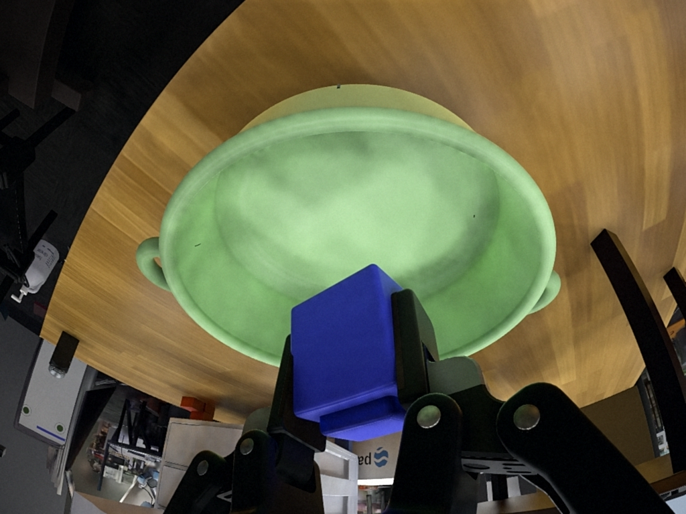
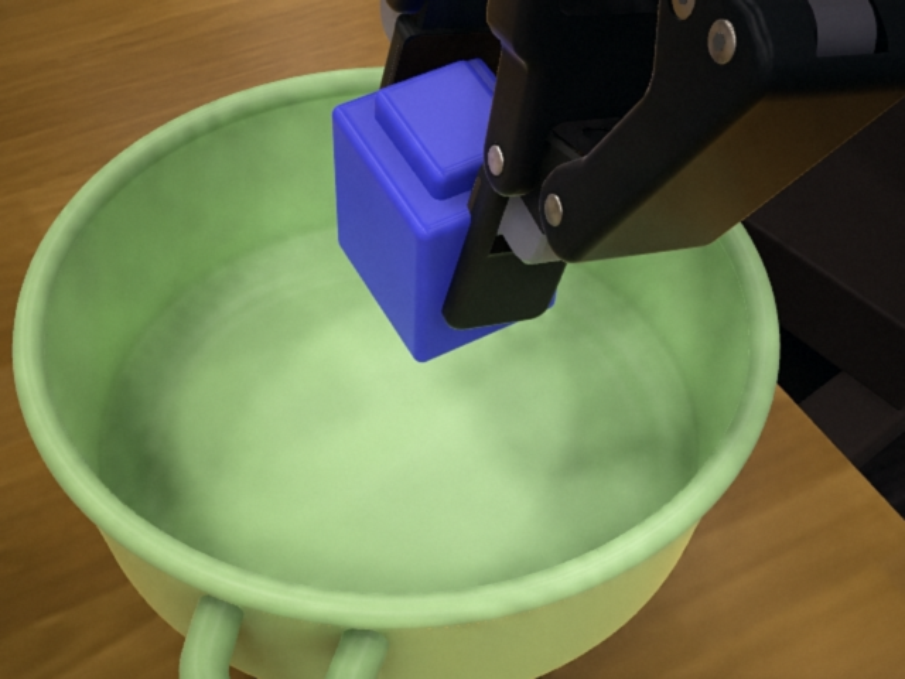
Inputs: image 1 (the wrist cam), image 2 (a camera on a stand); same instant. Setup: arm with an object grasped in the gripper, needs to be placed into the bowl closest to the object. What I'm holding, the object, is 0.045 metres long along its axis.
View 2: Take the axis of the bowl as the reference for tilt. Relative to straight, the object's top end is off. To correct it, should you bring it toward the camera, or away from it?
away
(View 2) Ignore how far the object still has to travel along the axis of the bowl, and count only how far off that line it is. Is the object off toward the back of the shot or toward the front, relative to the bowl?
Toward the front
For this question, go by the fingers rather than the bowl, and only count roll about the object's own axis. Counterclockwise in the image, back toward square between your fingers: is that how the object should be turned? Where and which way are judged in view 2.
No
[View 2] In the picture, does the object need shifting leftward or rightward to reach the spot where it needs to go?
It needs shifting leftward.
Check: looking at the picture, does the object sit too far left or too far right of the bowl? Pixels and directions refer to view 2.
Too far right
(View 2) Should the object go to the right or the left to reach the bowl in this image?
The left
